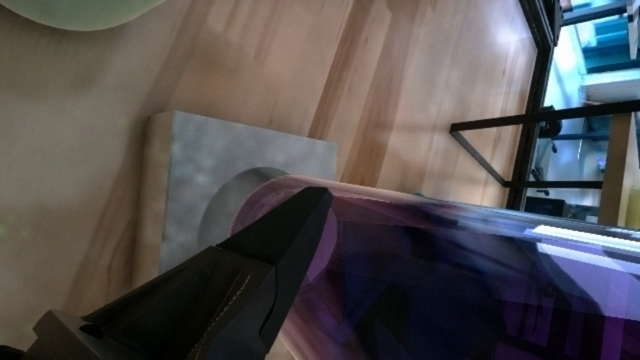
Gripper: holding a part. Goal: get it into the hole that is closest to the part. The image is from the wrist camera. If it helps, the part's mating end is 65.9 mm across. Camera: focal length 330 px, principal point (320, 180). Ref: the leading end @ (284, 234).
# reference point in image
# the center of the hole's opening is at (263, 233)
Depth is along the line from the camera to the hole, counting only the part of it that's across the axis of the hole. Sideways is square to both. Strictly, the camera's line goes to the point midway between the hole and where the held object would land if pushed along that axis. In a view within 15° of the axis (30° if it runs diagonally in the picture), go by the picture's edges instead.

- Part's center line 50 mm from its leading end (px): (353, 275)
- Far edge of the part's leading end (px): (325, 248)
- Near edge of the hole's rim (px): (202, 214)
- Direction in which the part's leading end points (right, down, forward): [-0.61, -0.19, 0.77]
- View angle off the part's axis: 38°
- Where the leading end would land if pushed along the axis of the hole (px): (277, 232)

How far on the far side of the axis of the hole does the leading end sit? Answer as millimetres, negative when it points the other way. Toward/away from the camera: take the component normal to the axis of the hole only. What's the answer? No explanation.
8.5

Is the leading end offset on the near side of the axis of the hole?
No

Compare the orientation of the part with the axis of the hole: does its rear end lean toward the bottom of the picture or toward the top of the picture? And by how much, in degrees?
Down, 8°

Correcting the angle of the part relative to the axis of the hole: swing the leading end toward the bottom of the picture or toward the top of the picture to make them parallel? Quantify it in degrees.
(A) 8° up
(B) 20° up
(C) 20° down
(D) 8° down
D

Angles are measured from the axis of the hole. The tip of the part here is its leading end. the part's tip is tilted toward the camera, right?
no
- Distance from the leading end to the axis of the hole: 9.0 mm
